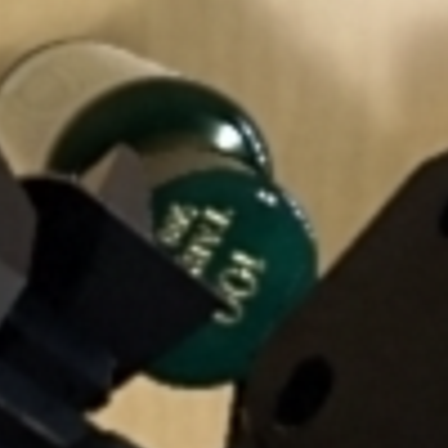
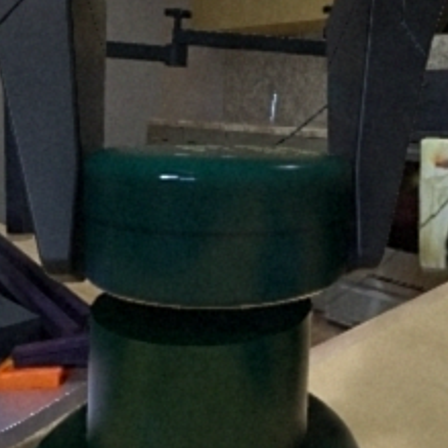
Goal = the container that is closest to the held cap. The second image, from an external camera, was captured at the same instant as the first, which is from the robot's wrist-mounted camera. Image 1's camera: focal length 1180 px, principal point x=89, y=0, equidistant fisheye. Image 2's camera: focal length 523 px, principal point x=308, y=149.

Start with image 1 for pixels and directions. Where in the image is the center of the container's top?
x=204, y=230

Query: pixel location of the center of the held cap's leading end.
x=181, y=255

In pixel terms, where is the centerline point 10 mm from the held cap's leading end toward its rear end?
x=199, y=271

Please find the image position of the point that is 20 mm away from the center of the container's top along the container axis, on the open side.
x=244, y=260

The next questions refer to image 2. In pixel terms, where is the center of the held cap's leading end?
x=220, y=265

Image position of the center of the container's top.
x=205, y=299

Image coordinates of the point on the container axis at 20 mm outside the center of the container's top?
x=211, y=162

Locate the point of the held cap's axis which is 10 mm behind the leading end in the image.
x=222, y=202

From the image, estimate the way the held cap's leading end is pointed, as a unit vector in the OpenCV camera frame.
[-0.04, 1.00, 0.05]

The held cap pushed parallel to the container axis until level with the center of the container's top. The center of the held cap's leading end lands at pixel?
x=219, y=286

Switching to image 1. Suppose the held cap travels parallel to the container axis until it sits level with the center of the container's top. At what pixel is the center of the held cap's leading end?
x=175, y=250

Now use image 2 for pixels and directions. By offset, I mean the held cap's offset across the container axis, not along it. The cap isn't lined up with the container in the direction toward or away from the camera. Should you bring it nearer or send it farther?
Nearer

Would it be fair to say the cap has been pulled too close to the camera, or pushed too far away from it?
pushed

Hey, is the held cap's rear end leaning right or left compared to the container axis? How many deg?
Left, 1°

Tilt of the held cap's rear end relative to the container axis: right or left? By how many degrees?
Left, 1°

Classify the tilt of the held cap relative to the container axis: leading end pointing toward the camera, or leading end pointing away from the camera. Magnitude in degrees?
Toward, 1°
